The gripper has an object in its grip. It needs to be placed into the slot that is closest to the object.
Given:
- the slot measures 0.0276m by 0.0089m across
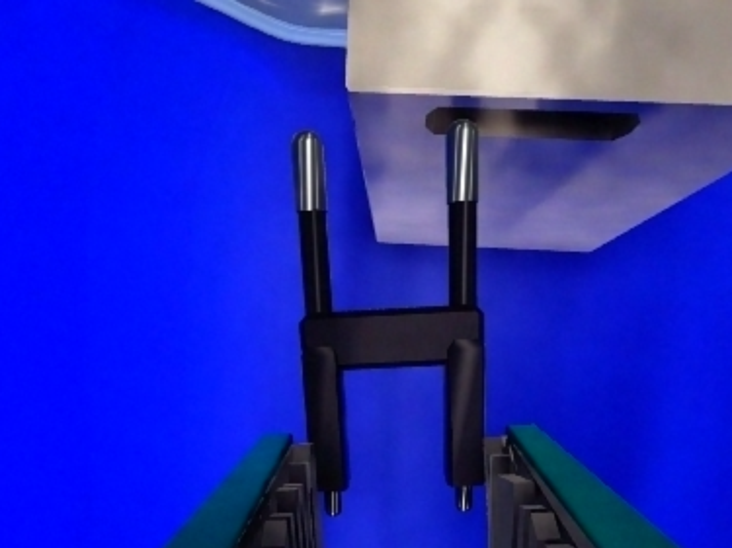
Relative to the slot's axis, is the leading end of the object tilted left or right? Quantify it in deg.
Left, 5°
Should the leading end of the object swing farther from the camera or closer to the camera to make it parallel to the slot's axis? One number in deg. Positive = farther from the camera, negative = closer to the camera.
5
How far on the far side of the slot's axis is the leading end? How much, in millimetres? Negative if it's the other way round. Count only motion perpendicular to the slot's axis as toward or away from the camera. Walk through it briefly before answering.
Leading end at (383, 126), slot at (529, 124)
Gap along the axis ≈ 4.3 mm
Pushed straight in, it lands at (385, 85)
Its miss has a component of 38.1 px closer to the camera
Scale that way ≈ 3.54 px/mm
Offset = 38.1 / 3.54 = 10.8 mm
Final answer: -10.8
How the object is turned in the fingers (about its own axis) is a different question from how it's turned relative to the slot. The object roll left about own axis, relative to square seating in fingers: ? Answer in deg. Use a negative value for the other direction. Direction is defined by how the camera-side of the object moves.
1
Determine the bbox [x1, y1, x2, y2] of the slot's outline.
[424, 107, 640, 140]
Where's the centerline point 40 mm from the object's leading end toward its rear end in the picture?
(396, 449)
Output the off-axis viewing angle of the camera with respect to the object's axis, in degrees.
75°
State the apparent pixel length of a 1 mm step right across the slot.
7.7
